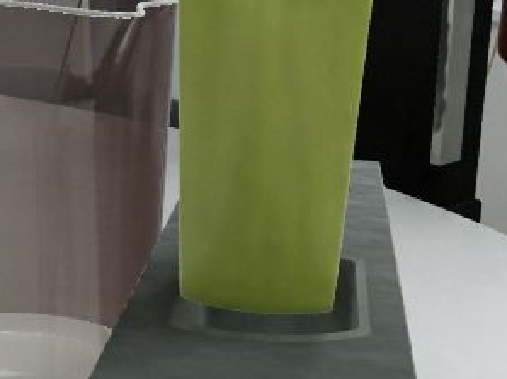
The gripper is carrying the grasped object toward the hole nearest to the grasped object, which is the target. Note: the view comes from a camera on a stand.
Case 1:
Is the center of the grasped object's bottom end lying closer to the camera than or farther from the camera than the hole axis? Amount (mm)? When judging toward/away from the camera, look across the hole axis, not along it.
closer, 2.9 mm

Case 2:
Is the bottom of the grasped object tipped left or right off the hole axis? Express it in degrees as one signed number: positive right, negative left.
-2.4

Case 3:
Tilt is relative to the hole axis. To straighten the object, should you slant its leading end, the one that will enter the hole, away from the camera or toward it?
away

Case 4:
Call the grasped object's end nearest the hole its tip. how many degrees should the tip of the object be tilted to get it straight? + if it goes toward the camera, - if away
-2.5°

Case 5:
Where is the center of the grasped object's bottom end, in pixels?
(261, 285)

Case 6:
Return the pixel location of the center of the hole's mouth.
(275, 287)

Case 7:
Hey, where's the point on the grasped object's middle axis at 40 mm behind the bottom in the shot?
(278, 18)

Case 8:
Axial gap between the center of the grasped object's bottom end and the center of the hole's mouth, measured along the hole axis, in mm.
1.2 mm

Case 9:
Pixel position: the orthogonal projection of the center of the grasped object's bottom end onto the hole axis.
(276, 280)

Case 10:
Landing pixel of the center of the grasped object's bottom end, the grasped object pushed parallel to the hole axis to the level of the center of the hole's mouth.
(261, 292)
